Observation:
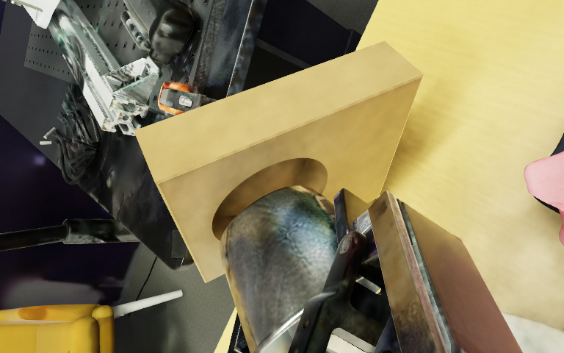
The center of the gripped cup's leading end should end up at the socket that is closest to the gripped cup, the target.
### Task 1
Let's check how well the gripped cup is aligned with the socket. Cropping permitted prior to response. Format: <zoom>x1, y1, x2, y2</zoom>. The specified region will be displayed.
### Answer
<zoom>130, 60, 400, 330</zoom>
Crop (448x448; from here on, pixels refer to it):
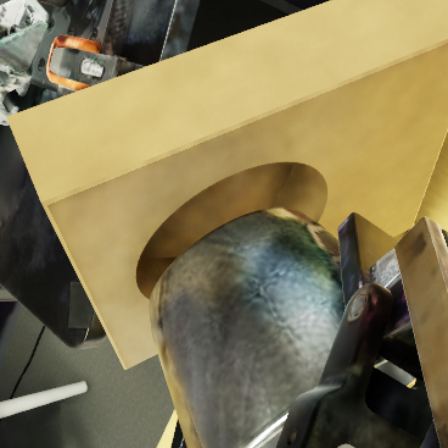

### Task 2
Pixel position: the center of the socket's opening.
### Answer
(236, 239)

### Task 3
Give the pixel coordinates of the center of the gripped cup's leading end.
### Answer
(229, 265)

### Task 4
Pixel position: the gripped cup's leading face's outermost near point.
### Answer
(206, 230)

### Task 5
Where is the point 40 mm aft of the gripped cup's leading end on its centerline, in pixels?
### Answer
(298, 374)

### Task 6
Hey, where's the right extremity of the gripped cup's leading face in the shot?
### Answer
(303, 217)

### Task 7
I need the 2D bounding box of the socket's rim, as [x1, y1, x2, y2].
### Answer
[136, 161, 327, 306]

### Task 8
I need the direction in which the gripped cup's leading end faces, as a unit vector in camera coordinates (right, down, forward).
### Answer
[-0.51, -0.72, 0.48]

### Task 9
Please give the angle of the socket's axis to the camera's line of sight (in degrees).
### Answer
61°

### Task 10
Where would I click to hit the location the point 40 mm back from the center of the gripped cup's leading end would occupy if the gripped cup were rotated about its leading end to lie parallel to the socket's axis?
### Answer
(293, 375)

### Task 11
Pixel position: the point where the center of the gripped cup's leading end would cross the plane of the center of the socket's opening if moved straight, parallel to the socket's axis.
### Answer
(221, 251)

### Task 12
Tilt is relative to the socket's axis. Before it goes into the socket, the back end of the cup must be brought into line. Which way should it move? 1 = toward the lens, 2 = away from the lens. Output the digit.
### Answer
1

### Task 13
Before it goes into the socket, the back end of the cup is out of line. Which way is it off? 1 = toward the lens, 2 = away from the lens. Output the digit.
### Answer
2

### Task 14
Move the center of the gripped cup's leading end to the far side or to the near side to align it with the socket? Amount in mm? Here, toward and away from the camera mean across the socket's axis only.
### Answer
Near side, 1.5 mm

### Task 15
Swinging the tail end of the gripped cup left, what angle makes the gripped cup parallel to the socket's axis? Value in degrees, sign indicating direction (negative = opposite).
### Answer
2

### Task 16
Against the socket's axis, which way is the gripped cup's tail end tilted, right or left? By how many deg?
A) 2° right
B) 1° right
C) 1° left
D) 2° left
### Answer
A
